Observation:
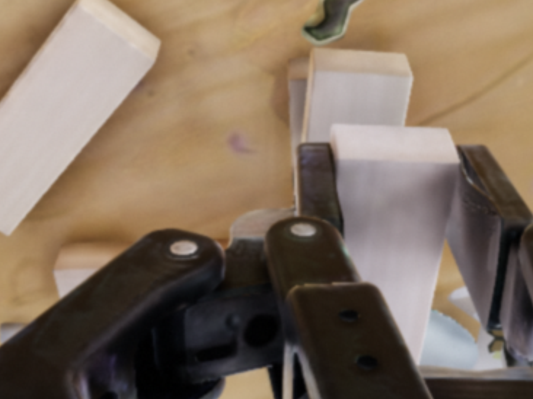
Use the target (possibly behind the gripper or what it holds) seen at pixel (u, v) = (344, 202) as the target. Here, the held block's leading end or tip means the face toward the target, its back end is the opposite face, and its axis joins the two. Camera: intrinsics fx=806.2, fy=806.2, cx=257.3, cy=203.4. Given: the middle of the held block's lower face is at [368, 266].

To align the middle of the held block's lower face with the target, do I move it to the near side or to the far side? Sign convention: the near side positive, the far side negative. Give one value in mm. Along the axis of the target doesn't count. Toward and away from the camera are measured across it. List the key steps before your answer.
Leading end at [368, 266], target at [344, 202]
Gap along the axis ≈ 31.2 mm
Pushed straight on, it lands at [357, 193]
Its miss has a component of 6.8 px to the near side
Scale that way ≈ 3.1 px/mm
Offset = 6.8 / 3.1 = 2.2 mm
Answer: -2.2
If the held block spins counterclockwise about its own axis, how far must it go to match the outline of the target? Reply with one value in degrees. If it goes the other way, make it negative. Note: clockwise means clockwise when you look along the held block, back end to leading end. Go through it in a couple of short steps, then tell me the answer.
Across its leading end, its midline runs from [316, 264] to [420, 268]
Matched to the target, that would run from [317, 263] to [420, 269]
So it's rolled about 1° counterclockwise
Answer: -1
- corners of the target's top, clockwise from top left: [312, 68], [415, 75], [370, 311], [286, 306]
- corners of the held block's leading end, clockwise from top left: [331, 122], [448, 126], [398, 381], [305, 378]
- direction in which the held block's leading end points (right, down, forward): [0.01, -0.56, 0.83]
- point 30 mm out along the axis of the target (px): [353, 272]
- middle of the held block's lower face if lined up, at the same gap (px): [353, 275]
